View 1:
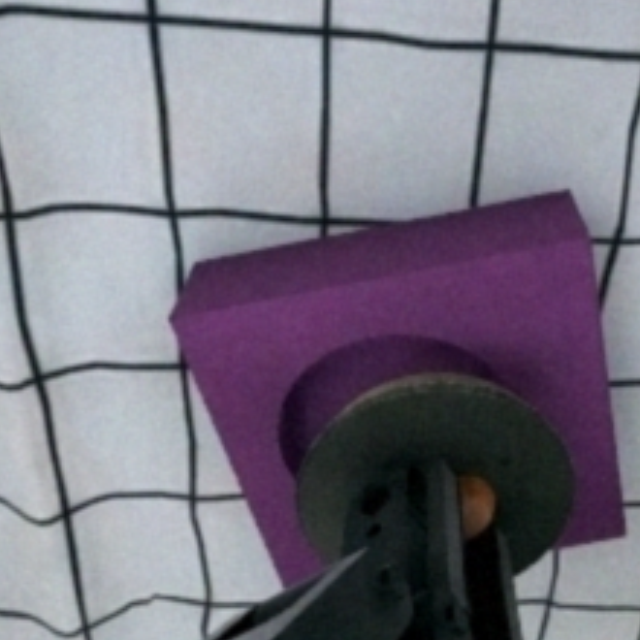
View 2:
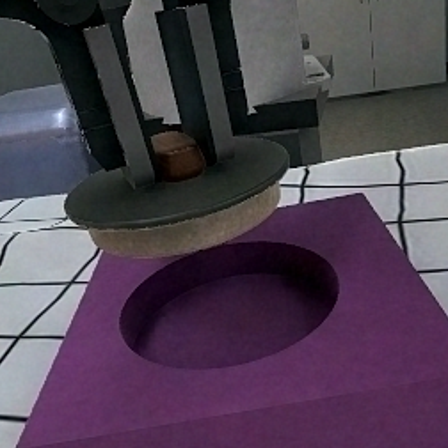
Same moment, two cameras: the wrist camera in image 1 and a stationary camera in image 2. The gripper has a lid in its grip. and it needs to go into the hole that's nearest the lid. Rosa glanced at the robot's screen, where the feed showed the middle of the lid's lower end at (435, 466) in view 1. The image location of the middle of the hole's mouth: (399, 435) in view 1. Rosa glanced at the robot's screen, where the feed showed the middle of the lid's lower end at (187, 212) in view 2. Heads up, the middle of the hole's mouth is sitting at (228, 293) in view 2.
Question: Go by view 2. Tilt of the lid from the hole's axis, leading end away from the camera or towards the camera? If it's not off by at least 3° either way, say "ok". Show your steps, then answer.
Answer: Leading end at (187, 212)
20 mm back along its center line: (169, 143)
If it were straight, that would be at (170, 143)
The difference has a component of 0.1 px away from the camera
At about 0.97 px/mm, that's 0.1 / 0.97 = 0.1 mm
Its rear end leans asin(0.1 / 20) = 0° that way
Answer: ok
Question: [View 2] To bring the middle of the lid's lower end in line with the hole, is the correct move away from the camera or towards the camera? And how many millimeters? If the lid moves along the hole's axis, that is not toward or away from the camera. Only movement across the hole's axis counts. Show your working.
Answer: View 2: leading end at (187, 212), hole at (228, 293)
View 1: leading end at (435, 466), hole at (399, 435)
Let g be the gap along the axis, d the offset away from view 2's camera, and s the offset to the right in view 2
s ≈ -5.8 mm
In view 2 it looks 24.7 mm out along the axis: 0.85 g + 0.53 d + 0.01 s = 24.7
In view 1 it looks 8.1 mm across the axis (right is positive): 0.94 d + 0.34 s = 8.1
Solving: g = 22.4 mm, d = 10.7 mm
Answer: 10.7 mm towards
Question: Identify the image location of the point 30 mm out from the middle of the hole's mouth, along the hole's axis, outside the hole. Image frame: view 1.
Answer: (399, 521)
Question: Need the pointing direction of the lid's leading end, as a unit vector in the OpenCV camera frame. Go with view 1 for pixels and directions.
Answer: [-0.08, -0.48, 0.87]
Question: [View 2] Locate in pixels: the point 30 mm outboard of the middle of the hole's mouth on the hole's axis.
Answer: (206, 195)
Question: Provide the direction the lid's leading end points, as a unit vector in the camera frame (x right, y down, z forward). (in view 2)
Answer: [0.18, 0.88, 0.43]
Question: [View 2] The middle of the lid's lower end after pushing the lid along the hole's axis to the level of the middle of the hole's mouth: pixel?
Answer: (204, 280)
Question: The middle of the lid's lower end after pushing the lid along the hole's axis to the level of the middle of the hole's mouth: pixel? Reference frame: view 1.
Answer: (432, 406)
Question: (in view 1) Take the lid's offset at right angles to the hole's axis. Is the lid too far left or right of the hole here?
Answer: right
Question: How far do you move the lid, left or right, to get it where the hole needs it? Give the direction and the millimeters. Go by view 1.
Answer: 8.4 mm left
